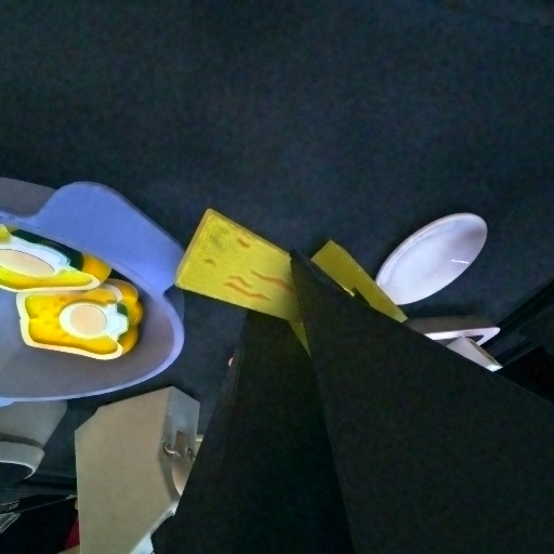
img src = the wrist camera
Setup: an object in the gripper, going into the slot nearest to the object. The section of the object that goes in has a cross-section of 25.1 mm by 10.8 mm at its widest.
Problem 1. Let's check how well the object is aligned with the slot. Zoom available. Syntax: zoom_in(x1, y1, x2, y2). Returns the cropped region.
zoom_in(150, 180, 390, 420)
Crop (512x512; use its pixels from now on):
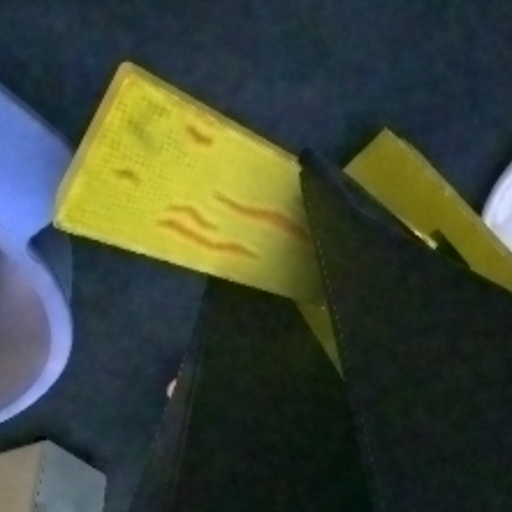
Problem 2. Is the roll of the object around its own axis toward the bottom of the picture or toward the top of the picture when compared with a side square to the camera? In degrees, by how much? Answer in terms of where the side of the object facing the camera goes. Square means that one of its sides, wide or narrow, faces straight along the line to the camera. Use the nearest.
17° down
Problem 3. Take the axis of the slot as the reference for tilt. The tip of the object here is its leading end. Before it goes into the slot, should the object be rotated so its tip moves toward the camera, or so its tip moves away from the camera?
It should be rotated so its tip moves away from the camera.
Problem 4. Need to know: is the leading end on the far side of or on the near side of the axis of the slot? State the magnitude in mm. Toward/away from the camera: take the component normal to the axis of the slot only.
2 mm to the far side
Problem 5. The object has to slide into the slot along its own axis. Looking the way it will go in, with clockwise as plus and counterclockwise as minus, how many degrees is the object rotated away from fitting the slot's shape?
-14°
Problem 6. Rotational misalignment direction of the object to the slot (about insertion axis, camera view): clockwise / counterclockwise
counterclockwise
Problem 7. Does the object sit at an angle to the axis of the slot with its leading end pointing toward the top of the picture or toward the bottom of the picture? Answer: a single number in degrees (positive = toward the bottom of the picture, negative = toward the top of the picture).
4
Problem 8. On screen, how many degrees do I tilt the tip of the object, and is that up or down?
4°, up
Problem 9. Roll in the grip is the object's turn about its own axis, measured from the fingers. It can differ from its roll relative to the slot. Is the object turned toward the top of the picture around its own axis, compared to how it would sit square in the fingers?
yes
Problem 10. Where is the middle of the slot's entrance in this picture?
(410, 279)
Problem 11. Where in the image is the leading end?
(393, 272)
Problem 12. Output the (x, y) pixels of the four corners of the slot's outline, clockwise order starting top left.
(359, 289), (437, 227), (471, 267), (383, 330)
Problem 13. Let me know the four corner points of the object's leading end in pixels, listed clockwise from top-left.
(409, 221), (439, 244), (376, 324), (352, 296)
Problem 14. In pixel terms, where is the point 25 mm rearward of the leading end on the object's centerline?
(325, 243)
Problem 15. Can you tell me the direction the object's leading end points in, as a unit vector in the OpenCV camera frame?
[0.76, 0.35, 0.55]
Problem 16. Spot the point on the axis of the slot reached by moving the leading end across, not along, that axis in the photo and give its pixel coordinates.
(401, 276)
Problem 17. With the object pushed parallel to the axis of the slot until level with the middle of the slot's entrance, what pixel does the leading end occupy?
(402, 275)
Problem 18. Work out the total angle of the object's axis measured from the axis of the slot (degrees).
11
